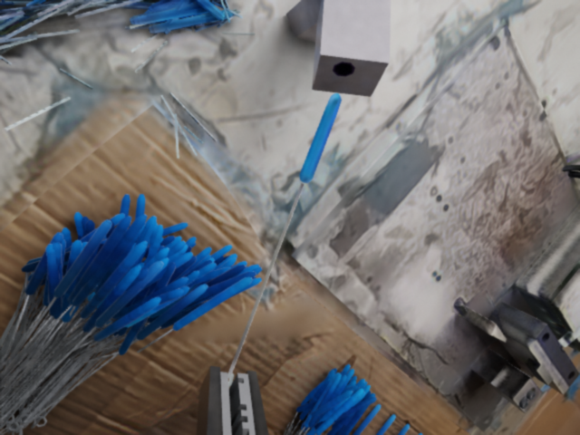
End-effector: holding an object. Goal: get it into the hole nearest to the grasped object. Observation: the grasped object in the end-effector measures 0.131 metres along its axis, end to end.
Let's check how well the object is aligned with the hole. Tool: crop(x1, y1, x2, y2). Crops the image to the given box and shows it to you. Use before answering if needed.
crop(280, 40, 390, 150)
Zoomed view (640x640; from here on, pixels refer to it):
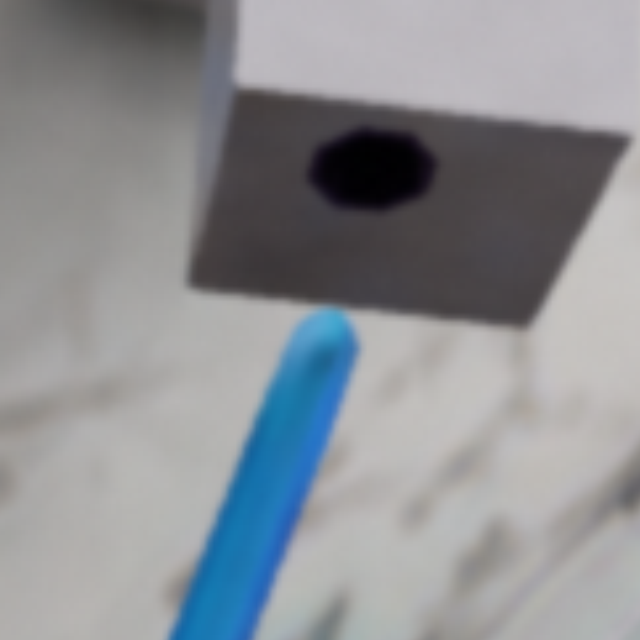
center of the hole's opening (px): (372, 171)
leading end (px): (334, 319)
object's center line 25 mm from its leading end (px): (227, 597)
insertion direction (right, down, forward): [0.08, -0.97, 0.23]
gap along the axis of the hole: 12 mm
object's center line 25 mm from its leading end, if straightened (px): (317, 615)
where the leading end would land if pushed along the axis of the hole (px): (342, 184)
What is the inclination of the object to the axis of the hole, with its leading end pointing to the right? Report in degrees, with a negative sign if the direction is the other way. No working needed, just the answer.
16
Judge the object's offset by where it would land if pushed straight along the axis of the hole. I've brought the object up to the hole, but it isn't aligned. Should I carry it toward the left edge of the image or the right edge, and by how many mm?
The right edge, 2 mm
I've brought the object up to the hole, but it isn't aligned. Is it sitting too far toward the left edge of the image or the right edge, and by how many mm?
The left edge, 2 mm
